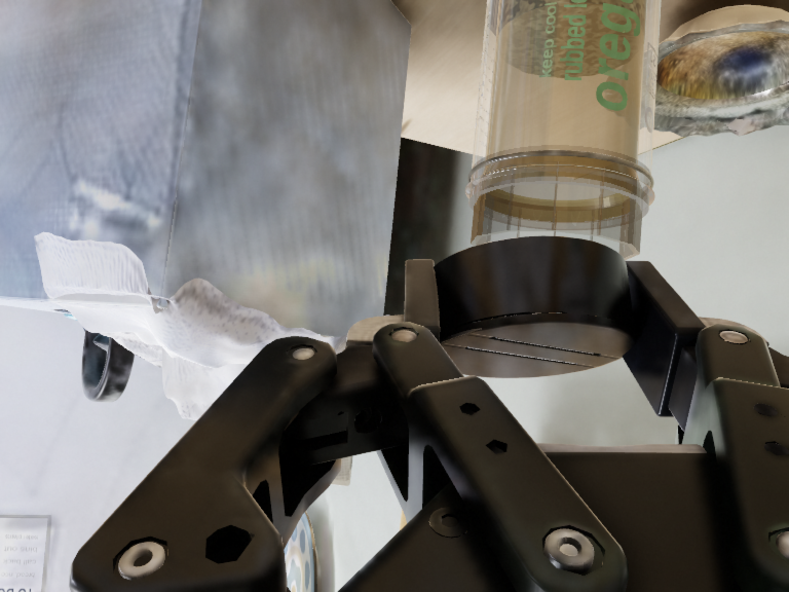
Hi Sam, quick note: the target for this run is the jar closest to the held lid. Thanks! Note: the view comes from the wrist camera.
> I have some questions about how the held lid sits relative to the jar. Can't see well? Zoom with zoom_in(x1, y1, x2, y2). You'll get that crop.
zoom_in(340, 30, 770, 460)
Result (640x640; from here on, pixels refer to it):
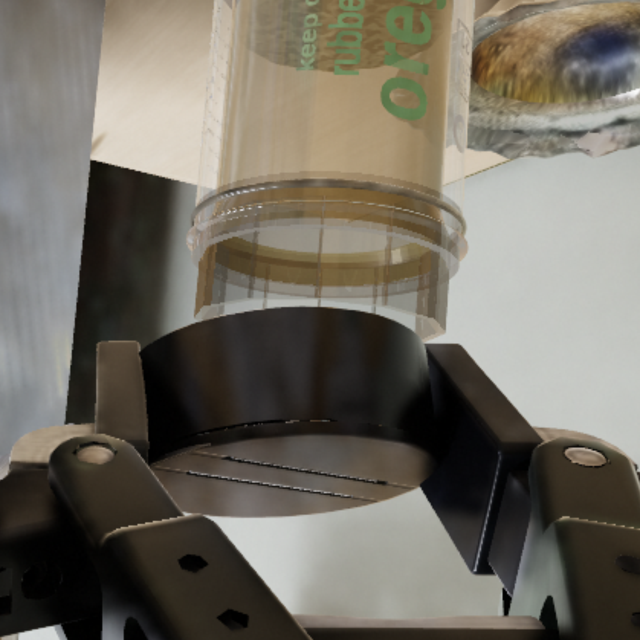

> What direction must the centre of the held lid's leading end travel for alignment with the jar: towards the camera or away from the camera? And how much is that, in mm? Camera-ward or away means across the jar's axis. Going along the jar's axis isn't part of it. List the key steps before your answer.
Leading end at [271, 370], jar at [315, 326]
Gap along the axis ≈ 10.1 mm
Pushed straight on, it lands at [276, 312]
Its miss has a component of 11.0 px towards the camera
Scale that way ≈ 1.21 px/mm
Offset = 11.0 / 1.21 = 9.1 mm
Final answer: away, 9.1 mm

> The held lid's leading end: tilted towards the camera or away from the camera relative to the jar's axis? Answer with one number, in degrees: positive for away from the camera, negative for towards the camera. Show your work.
If it were straight, the held lid would be seen about 81° from end-on
It's seen about 68° from end-on
Its rear end leans 81 - 68 = 13° towards the camera, so its leading end points away from the camera
Final answer: 13

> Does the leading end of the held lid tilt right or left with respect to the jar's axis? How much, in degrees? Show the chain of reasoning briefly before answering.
Leading end at [271, 370]
10 mm back along its center line: [276, 426]
If it were straight, that would be at [267, 428]
The difference has a component of 9.7 px right
At about 6.07 px/mm, that's 9.7 / 6.07 = 1.6 mm
Its rear end leans asin(1.6 / 10) = 9° that way, so its leading end points left
Final answer: left, 9°

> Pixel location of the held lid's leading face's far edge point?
[275, 418]

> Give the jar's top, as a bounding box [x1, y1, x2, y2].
[195, 297, 444, 349]

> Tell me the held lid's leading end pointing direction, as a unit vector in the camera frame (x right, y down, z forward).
[-0.01, -0.93, 0.36]

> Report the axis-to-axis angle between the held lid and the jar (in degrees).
16°
